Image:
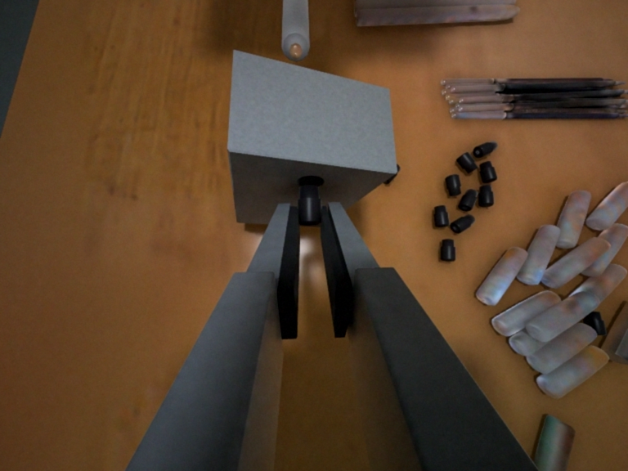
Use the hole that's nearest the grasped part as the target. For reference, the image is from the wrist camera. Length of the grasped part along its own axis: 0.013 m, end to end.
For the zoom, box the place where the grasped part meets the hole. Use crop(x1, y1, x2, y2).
crop(270, 150, 370, 250)
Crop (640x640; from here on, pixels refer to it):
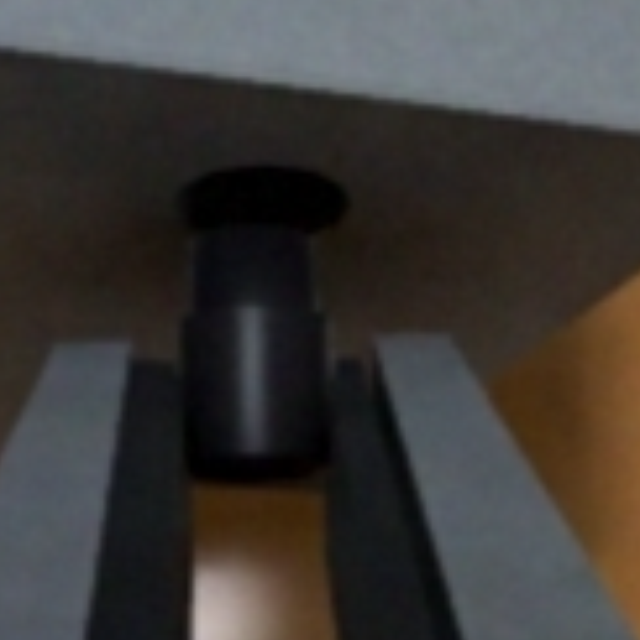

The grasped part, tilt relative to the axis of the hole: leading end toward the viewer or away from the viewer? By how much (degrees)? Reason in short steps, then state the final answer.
If it were straight, the grasped part would be seen about 67° from end-on
It's seen about 73° from end-on
Its tail end leans 73 - 67 = 6° away from the viewer, so its leading end points toward the viewer
So: 6° toward

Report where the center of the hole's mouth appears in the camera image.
[261, 205]

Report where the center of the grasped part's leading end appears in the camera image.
[251, 242]

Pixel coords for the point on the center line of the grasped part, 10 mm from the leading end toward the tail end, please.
[255, 428]

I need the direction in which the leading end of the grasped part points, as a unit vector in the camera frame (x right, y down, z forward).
[-0.02, -1.00, 0.09]

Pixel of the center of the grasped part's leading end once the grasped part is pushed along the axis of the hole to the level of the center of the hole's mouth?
[251, 209]

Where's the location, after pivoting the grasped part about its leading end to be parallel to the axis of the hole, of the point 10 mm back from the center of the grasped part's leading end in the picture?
[254, 423]

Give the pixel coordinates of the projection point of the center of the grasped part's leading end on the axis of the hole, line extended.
[261, 238]
